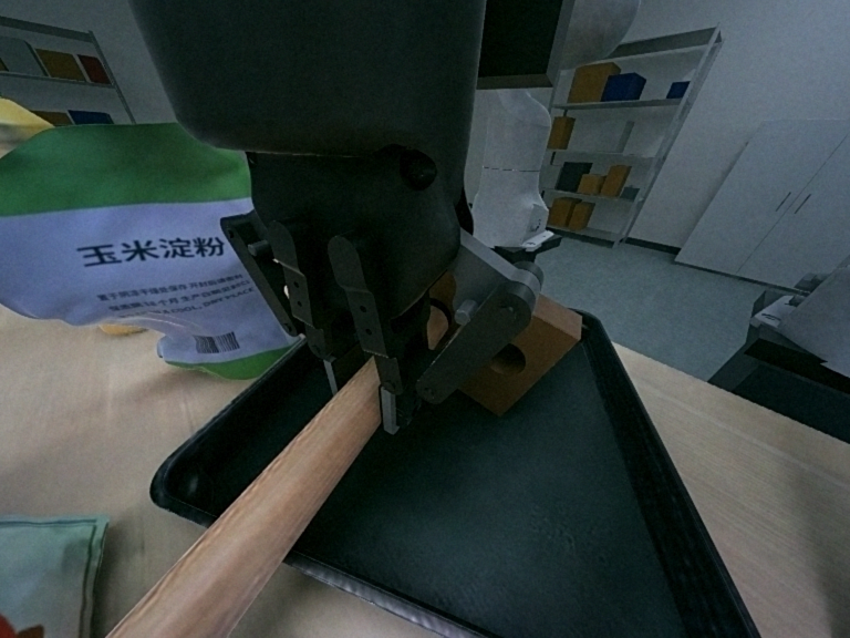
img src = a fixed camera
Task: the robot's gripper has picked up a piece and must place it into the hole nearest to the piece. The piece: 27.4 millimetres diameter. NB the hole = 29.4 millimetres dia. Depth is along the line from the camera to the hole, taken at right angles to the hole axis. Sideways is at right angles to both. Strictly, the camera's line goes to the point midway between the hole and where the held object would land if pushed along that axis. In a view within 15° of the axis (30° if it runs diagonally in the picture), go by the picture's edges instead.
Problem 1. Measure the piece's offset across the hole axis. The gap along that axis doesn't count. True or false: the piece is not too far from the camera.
False
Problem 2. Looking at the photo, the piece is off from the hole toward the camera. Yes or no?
No
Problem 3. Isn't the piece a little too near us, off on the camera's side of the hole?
No
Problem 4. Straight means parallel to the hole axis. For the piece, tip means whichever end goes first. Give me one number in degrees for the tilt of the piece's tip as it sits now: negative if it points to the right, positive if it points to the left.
+3.2°
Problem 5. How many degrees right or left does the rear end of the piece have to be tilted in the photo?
3.2° left.
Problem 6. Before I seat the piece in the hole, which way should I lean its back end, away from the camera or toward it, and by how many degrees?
Toward the camera, by 3.5 degrees.
